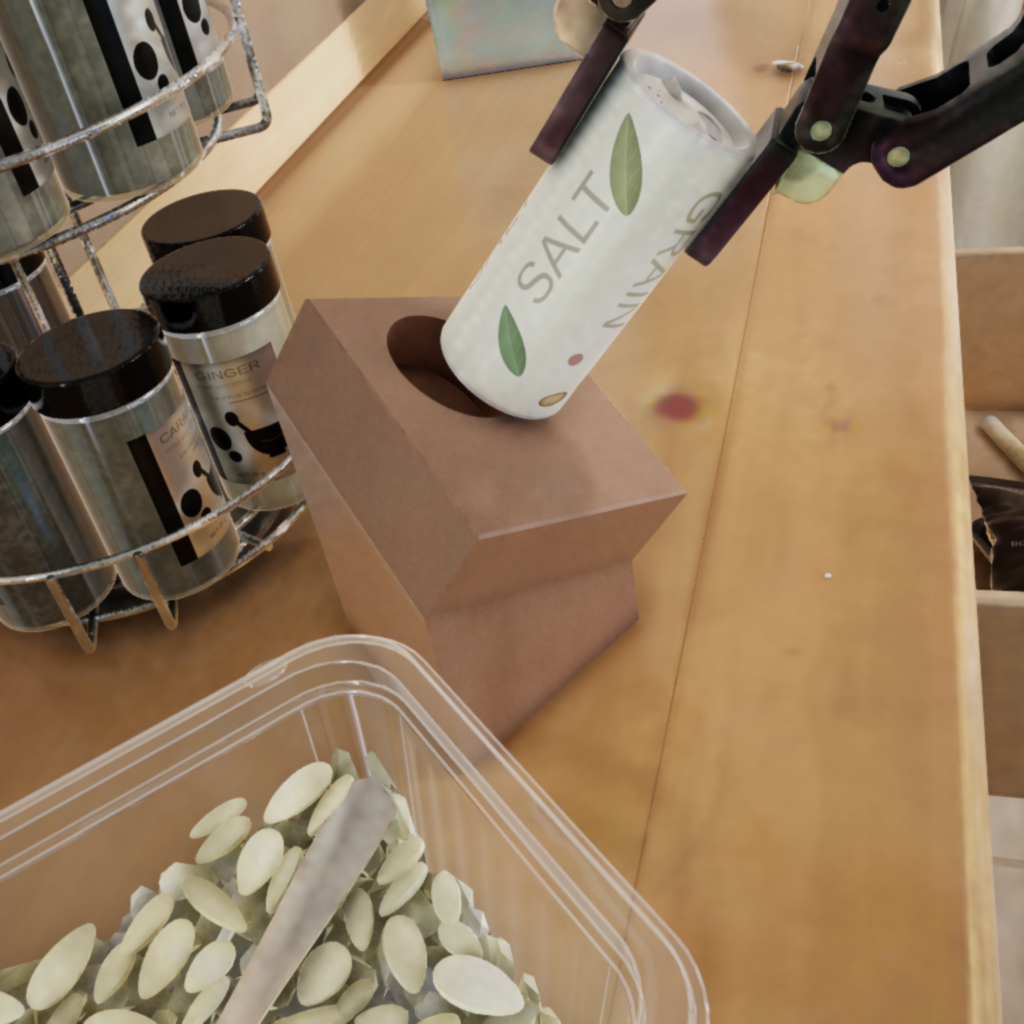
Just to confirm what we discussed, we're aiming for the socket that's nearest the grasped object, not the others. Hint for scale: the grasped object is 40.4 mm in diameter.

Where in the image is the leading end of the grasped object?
(500, 370)
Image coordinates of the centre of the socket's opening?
(454, 365)
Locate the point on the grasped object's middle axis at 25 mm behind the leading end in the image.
(546, 305)
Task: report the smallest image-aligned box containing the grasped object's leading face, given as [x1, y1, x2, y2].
[438, 321, 559, 422]
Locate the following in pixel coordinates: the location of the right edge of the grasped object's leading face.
(557, 410)
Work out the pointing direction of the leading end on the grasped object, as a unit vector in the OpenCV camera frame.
[-0.51, 0.63, 0.58]
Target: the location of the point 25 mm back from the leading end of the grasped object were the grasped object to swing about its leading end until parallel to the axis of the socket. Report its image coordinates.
(542, 303)
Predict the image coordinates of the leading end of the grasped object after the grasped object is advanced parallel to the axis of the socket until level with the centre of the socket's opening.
(494, 378)
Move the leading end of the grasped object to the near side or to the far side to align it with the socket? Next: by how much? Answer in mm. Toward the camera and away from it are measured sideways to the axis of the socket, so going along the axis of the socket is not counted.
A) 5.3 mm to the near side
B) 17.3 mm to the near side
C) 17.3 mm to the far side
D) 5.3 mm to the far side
A
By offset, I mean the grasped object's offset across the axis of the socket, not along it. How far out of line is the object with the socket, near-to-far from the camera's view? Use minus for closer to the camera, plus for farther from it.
+5.3 mm
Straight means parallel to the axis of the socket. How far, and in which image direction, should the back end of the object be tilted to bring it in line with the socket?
3° to the left
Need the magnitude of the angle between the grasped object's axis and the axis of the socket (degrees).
3
